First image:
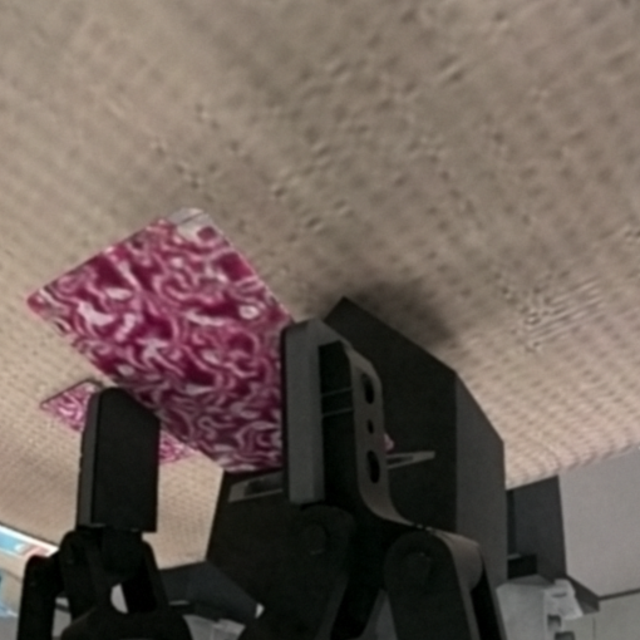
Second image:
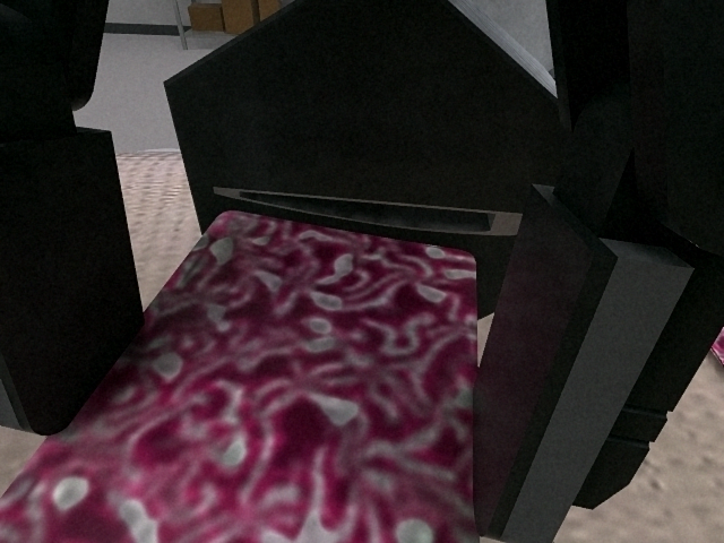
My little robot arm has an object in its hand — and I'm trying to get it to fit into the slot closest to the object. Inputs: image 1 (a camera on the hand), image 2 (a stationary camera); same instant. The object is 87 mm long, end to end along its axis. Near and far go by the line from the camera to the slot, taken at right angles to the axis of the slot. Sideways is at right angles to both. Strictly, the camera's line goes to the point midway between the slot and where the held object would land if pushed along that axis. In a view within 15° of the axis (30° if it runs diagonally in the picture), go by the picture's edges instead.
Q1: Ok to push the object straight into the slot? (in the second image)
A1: Not yet. Tilt the object's tail end 3° to the right and 3° toward the viewer, pivoting on its leading end. Shift the object 3.1 mm to the right and 2.0 mm away from the viewer. Then guide it straight in.
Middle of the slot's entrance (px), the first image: [321, 472]
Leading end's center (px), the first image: [306, 462]
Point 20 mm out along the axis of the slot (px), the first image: [284, 444]
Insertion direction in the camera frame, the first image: [0.60, 0.49, 0.63]
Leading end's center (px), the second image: [345, 230]
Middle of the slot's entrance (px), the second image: [363, 212]
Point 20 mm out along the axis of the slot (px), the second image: [351, 263]
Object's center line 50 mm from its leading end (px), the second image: [264, 451]
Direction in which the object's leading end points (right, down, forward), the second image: [0.20, -0.68, 0.70]
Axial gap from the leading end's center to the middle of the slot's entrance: 11.8 mm
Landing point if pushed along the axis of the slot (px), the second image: [353, 203]
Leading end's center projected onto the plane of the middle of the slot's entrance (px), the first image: [327, 478]
